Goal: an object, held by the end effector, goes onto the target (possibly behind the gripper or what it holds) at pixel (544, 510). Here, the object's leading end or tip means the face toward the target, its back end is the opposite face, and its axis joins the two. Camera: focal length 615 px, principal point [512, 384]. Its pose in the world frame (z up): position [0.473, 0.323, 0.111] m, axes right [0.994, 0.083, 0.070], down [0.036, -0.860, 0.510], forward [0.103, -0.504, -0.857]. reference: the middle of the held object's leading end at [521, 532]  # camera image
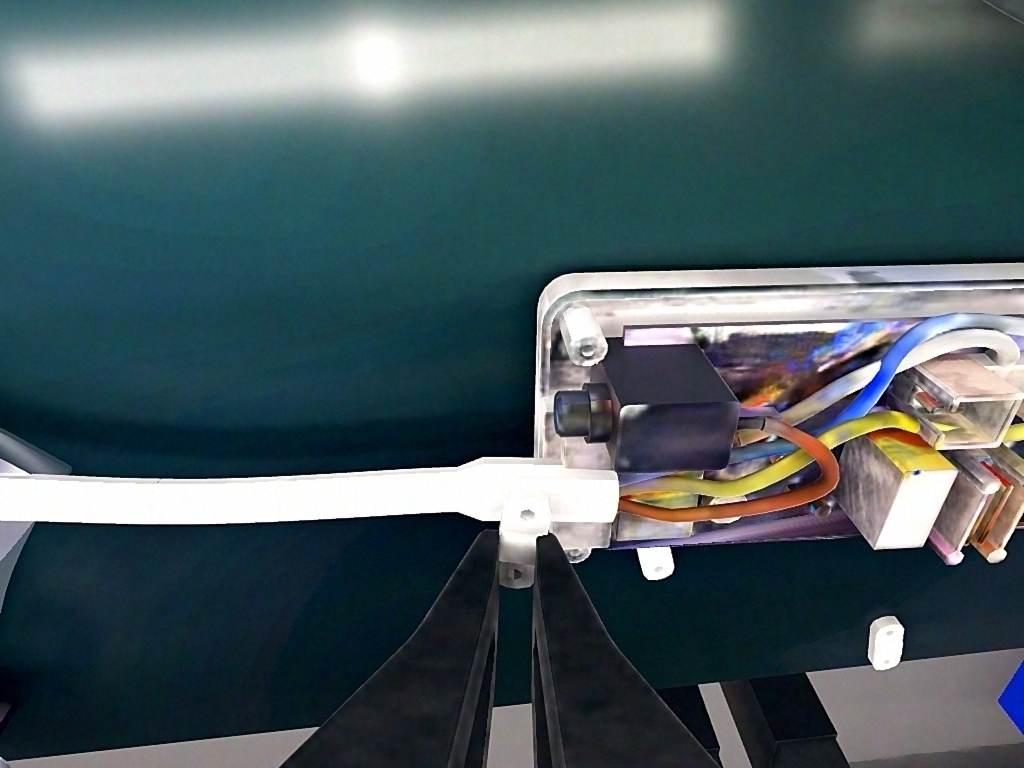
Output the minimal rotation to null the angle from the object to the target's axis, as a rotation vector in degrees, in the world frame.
[-1, 6, 0]
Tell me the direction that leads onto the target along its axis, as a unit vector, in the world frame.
[0.00, 0.00, -1.00]
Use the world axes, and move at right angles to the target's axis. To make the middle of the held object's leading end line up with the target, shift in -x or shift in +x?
+x
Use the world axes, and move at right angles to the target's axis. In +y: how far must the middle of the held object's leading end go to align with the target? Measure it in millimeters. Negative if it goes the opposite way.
-1.5
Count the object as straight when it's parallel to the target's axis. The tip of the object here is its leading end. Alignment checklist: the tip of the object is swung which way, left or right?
right
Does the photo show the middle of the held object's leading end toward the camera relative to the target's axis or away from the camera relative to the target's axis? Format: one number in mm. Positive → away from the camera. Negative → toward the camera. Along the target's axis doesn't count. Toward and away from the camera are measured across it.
-2.5
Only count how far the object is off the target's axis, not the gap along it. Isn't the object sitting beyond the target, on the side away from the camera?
No
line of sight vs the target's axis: 43 degrees
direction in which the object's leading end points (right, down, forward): [0.04, -0.52, 0.85]
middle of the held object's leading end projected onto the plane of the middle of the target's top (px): [518, 504]
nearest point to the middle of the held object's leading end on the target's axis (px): [549, 539]
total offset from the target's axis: 5.2 mm
